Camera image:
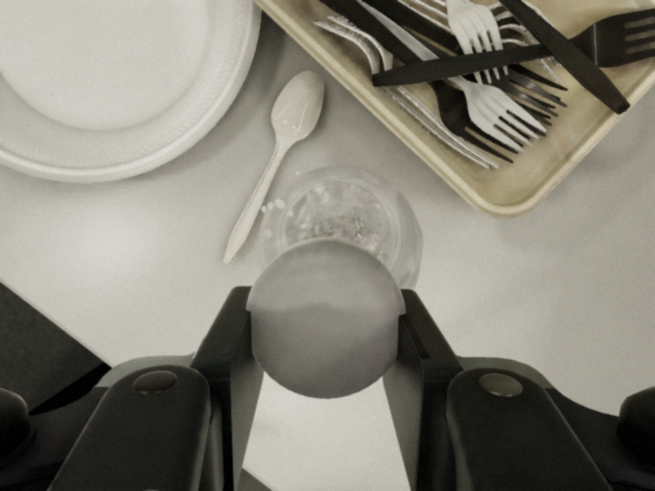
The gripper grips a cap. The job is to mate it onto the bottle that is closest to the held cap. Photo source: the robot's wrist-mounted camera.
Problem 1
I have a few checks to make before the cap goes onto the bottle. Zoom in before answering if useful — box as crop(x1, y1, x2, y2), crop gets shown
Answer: crop(180, 180, 470, 470)
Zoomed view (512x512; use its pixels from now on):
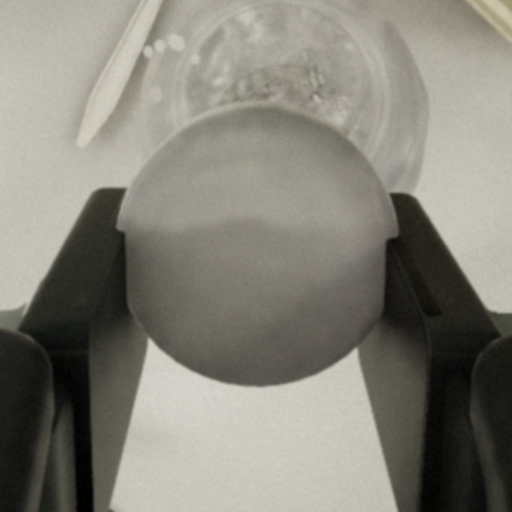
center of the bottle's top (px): [286, 151]
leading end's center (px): [257, 225]
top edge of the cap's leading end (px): [257, 99]
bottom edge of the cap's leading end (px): [257, 348]
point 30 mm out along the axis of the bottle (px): [291, 186]
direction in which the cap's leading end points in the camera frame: [0.00, -0.09, 1.00]
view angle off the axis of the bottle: 8°
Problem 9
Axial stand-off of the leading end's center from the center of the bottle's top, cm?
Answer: Can't tell exactly when looking along the axis: roughly 1.50 to 2.80 cm. A look from the side would help.
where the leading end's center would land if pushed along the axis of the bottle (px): [261, 188]
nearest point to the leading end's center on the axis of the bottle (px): [290, 178]
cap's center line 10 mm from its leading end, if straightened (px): [256, 246]
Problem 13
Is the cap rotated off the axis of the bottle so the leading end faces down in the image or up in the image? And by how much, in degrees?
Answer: 0°
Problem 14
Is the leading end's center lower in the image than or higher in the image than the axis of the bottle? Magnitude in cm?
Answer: 0.56 cm lower
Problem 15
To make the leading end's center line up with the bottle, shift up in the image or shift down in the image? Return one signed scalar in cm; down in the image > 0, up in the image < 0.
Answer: -0.56
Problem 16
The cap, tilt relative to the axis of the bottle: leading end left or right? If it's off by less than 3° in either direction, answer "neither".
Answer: neither
